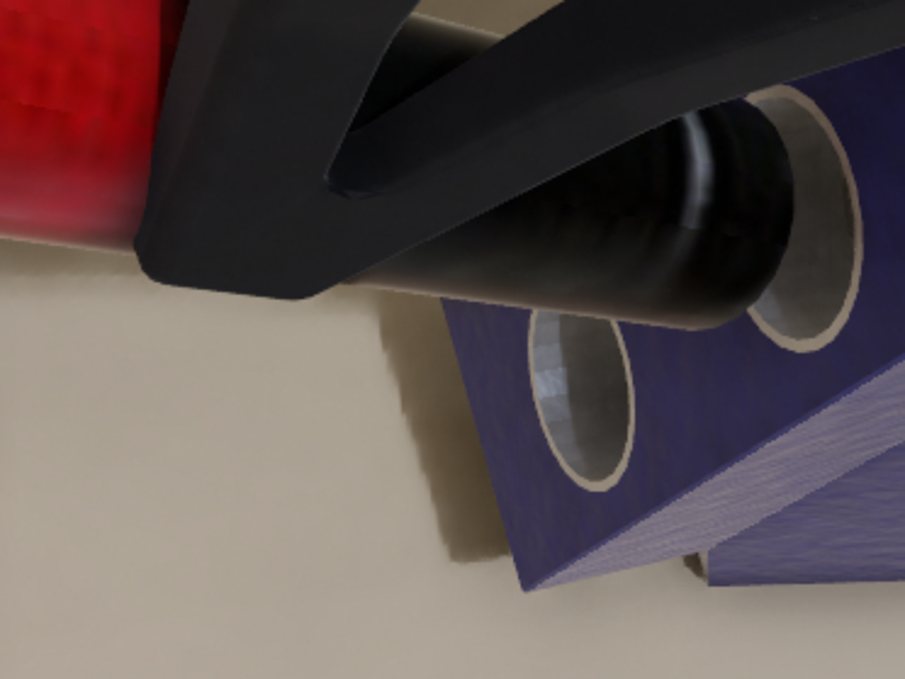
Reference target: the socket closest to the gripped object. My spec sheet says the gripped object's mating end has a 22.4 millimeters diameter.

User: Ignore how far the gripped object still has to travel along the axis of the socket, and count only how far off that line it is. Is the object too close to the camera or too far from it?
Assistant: Too close
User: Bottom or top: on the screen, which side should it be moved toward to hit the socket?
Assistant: bottom
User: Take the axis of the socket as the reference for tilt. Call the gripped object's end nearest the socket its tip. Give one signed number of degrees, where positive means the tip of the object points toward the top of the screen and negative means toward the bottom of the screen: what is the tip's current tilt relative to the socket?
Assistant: -13
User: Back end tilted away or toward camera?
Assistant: toward
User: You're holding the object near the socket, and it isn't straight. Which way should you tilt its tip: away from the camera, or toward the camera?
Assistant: toward
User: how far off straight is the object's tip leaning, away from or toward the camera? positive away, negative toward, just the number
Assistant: +18°
